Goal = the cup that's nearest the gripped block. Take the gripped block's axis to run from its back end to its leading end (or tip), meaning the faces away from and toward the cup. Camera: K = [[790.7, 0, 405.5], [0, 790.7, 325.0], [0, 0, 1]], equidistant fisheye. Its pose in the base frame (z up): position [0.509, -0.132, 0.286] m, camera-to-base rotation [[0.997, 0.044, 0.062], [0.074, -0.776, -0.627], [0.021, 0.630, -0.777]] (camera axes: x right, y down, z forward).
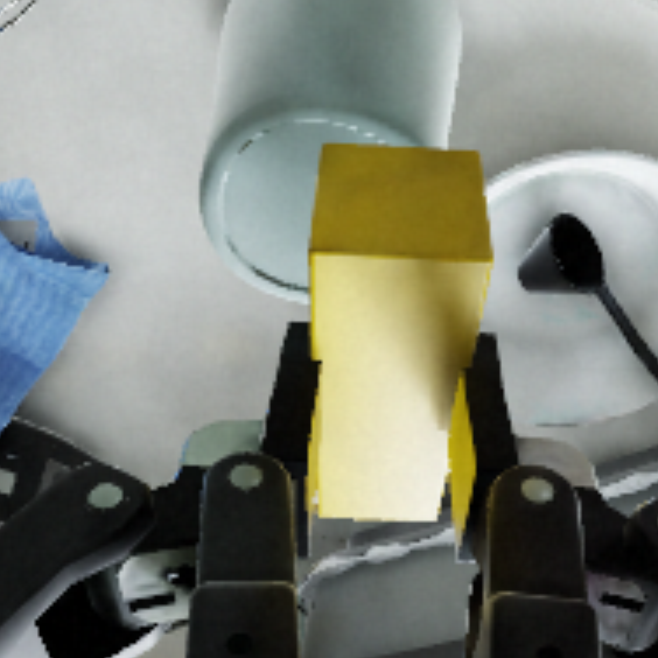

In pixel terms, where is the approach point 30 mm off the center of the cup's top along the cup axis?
x=308, y=286

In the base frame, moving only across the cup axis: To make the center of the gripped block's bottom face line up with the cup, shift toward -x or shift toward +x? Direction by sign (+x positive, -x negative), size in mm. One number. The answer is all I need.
-16.3

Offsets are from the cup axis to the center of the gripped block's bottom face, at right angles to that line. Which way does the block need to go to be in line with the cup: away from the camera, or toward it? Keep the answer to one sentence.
It needs to go toward the camera.

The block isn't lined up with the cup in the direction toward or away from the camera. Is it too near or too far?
Too far

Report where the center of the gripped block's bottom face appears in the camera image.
x=387, y=308

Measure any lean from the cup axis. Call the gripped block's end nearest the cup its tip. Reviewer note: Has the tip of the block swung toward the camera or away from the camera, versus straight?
The tip has swung 10° toward the camera.

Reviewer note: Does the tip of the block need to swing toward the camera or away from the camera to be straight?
The tip needs to swing 10° away from the camera.

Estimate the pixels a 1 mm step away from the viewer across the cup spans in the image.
3.7

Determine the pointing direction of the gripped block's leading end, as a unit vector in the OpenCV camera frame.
[-0.01, -0.75, 0.66]

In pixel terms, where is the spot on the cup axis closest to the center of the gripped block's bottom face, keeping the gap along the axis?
x=307, y=293

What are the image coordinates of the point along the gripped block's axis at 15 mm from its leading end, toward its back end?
x=387, y=366

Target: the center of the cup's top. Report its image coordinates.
x=318, y=210

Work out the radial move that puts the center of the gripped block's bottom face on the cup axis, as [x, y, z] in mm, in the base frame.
[-16.3, 3.0, 0.0]

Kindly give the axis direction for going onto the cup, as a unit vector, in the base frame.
[0.00, 0.00, -1.00]

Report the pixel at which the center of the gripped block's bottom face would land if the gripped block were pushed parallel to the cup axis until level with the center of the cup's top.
x=387, y=224
